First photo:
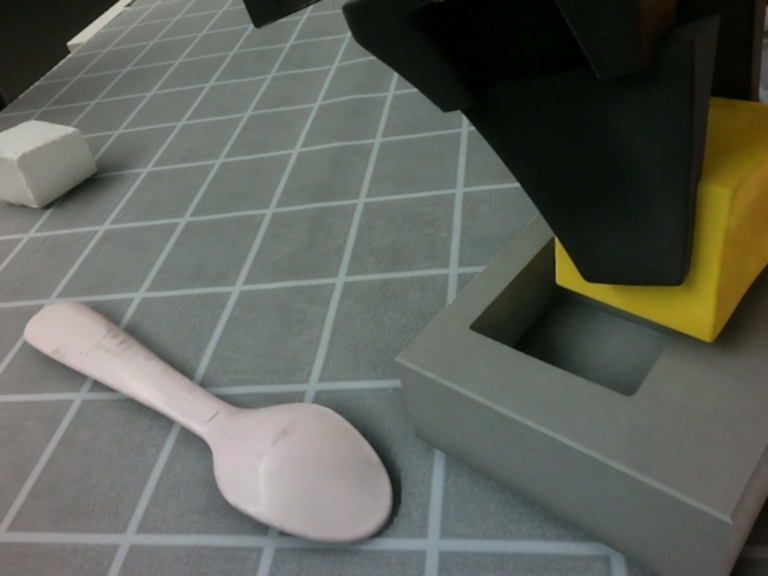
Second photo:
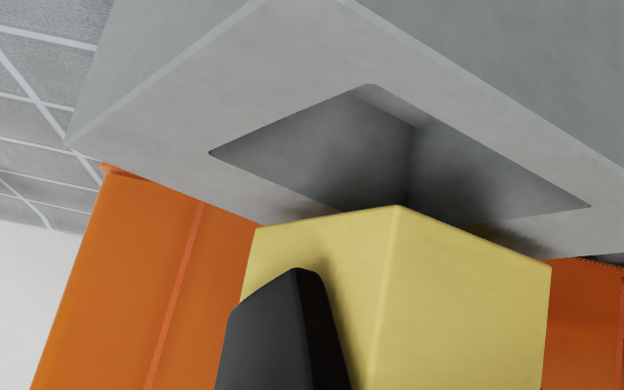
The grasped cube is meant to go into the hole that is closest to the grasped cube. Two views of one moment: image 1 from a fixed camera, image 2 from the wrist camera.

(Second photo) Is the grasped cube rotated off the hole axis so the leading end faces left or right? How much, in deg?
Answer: Left, 3 deg

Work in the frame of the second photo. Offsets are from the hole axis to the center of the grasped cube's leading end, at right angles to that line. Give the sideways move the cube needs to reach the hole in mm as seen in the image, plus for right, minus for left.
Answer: -3.7 mm

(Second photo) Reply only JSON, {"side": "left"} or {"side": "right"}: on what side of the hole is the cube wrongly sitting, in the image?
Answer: {"side": "right"}

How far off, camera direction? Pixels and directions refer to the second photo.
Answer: 17.7 mm too far from the camera.

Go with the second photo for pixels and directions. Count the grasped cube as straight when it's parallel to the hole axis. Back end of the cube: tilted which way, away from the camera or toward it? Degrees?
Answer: Away from the camera, 3°

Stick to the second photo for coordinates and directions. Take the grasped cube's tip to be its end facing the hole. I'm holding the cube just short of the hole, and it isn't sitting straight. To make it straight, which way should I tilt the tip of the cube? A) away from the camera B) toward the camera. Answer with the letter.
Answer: A

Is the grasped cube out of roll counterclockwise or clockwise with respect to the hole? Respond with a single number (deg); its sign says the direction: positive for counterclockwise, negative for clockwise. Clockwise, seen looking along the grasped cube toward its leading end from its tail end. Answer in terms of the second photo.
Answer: -3

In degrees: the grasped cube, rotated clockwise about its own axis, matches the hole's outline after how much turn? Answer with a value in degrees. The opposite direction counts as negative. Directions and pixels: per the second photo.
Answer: -3
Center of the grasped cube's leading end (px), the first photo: (664, 271)
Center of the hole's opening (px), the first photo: (586, 306)
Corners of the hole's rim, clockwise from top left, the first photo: (552, 236), (710, 281), (631, 398), (465, 329)
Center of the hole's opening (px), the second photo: (386, 178)
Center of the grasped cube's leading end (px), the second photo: (397, 244)
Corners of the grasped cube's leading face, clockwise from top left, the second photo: (254, 225), (397, 201), (553, 265), (398, 273)
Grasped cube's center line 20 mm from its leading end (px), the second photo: (380, 368)
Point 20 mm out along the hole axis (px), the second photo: (358, 315)
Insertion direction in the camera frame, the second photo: [0.22, -0.92, 0.31]
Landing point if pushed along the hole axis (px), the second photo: (402, 220)
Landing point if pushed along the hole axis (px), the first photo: (663, 286)

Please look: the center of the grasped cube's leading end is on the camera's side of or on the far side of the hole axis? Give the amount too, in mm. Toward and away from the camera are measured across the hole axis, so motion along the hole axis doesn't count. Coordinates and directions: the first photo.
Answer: Far side, 7.5 mm

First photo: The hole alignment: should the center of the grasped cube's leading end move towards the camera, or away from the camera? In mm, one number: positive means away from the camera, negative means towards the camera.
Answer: -7.5

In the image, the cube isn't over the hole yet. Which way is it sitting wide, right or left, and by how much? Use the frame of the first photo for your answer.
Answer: Right, 16.4 mm

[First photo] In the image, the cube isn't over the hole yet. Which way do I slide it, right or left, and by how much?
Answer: Left, 16.4 mm
